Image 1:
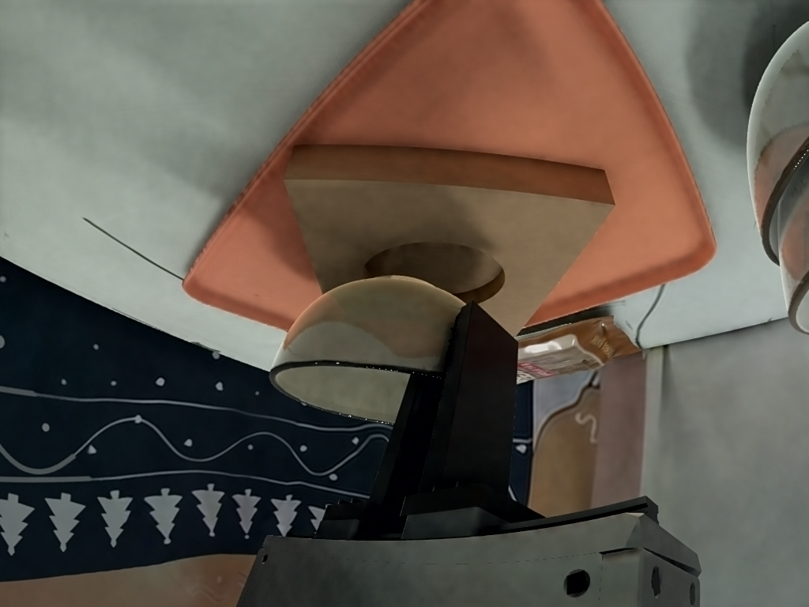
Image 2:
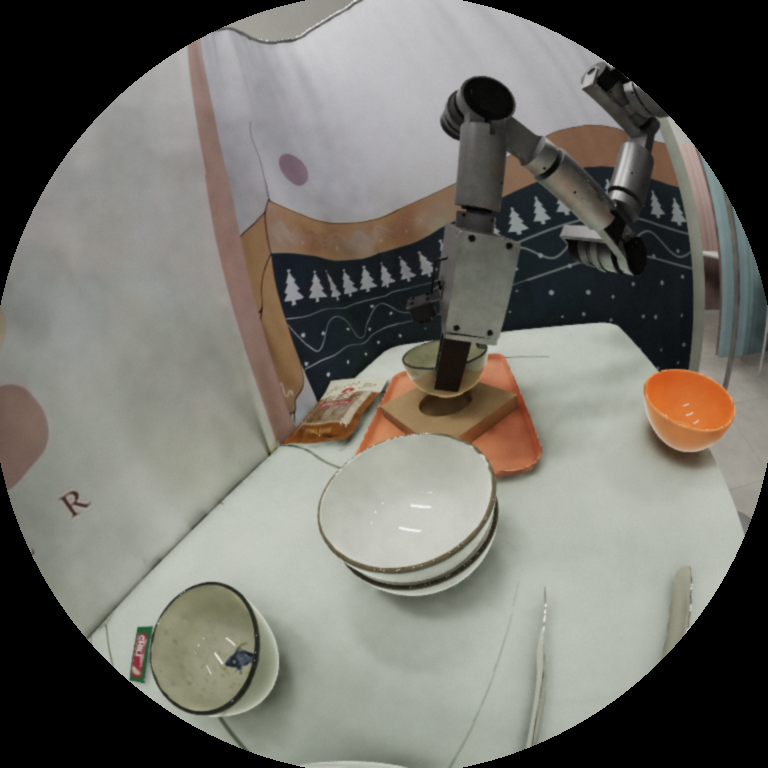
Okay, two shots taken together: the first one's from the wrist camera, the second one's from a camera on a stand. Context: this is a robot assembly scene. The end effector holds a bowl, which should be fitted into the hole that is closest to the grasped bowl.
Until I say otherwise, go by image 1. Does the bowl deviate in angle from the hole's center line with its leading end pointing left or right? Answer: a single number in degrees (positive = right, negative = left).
4
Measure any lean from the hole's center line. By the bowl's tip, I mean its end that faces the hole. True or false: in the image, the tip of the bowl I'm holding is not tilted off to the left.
True
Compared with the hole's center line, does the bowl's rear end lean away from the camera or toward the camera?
Toward
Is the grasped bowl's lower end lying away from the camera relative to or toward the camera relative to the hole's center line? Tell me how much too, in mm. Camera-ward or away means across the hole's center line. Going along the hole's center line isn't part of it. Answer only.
Away, 5.5 mm
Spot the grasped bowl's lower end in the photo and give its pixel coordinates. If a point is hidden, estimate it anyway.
[401, 297]
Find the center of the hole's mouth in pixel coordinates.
[433, 281]
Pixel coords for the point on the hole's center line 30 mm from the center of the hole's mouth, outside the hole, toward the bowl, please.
[431, 335]
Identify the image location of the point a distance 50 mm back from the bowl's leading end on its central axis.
[389, 388]
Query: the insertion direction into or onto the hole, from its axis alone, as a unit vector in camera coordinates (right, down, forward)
[0.05, -0.91, 0.41]
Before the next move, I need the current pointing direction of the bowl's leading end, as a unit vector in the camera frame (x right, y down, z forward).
[0.11, -0.89, 0.45]
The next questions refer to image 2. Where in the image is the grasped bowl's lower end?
[450, 389]
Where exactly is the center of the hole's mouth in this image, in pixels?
[445, 400]
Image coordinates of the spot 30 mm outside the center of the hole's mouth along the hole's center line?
[440, 381]
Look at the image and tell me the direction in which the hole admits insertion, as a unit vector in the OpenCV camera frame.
[0.31, 0.87, 0.38]
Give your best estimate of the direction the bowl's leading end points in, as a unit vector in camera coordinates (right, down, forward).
[0.24, 0.89, 0.39]
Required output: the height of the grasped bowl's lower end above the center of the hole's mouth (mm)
7.4 mm
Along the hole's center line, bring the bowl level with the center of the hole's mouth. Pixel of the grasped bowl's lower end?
[451, 394]
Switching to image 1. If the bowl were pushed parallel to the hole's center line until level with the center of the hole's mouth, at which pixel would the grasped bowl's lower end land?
[402, 285]
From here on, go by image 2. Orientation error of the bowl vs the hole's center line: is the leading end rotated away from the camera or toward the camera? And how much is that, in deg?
0°
